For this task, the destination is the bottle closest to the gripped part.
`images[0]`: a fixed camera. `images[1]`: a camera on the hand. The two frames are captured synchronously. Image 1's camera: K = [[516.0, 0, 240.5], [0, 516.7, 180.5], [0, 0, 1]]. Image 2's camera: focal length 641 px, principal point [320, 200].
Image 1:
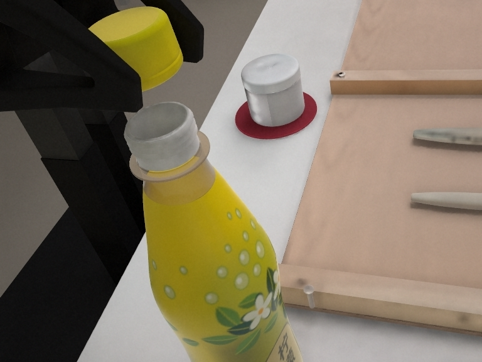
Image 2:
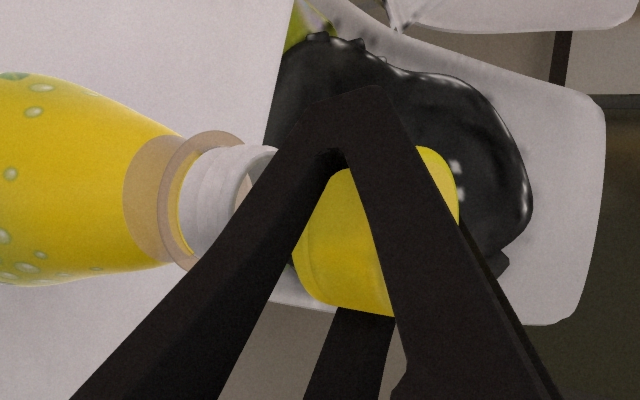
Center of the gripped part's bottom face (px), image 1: [141, 71]
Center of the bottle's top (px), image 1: [157, 120]
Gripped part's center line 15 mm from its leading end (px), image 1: [125, 32]
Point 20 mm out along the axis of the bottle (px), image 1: [139, 73]
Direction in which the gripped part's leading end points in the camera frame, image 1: [0.22, 0.75, 0.63]
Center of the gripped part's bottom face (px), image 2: [340, 220]
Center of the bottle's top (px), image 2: [269, 210]
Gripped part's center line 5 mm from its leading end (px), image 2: [362, 224]
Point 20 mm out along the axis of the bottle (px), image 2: [350, 220]
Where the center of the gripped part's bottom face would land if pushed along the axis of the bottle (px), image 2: [262, 210]
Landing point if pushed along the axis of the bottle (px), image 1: [158, 116]
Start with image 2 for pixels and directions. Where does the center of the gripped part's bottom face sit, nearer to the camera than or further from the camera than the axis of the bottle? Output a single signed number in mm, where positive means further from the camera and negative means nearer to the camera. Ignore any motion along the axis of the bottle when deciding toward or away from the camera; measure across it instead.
-2.5
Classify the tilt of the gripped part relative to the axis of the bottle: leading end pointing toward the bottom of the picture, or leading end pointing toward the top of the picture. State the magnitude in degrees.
Up, 1 degree
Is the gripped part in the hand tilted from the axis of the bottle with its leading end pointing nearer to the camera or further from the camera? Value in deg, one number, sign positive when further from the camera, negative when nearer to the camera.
1
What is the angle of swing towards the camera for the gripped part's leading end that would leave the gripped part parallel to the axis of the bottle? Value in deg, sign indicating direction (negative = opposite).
1
